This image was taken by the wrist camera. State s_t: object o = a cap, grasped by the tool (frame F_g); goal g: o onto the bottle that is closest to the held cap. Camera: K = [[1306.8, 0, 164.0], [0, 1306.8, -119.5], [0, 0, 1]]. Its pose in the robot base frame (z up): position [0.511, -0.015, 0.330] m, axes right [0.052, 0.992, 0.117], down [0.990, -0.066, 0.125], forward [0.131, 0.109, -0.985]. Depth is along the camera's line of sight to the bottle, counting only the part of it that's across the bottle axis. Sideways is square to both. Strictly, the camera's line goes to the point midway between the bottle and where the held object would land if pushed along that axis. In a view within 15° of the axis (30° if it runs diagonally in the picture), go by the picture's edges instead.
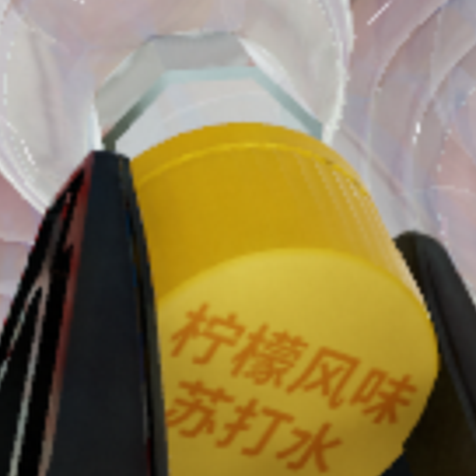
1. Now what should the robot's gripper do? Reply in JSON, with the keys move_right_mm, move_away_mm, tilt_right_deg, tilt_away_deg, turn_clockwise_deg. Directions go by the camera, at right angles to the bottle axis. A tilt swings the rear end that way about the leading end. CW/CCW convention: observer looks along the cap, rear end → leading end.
{"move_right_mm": 2.4, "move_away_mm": -2.6, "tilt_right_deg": 1, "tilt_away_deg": -14, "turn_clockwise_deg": 0}

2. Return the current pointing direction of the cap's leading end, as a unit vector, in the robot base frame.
[-0.24, -0.06, -0.97]

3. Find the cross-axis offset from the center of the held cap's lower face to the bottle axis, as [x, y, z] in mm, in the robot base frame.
[-3.2, 1.5, 0.0]

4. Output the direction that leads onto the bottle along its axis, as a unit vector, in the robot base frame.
[0.00, 0.00, -1.00]

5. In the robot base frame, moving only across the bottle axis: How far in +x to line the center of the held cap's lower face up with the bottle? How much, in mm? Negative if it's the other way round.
-3.2

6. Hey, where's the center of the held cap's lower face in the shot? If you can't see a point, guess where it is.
(224, 261)

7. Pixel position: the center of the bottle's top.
(214, 176)

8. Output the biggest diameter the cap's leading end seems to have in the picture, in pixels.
322

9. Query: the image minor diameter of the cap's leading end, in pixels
259

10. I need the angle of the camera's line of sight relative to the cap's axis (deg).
39

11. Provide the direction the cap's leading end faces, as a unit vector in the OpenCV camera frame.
[-0.18, -0.35, 0.92]

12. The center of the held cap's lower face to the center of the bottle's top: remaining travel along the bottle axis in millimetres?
14.5 mm

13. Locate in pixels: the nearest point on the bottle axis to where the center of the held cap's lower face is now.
(237, 228)

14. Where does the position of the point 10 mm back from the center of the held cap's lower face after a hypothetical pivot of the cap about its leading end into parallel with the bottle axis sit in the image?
(242, 307)

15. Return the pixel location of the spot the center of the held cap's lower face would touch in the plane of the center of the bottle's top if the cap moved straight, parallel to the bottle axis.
(202, 206)
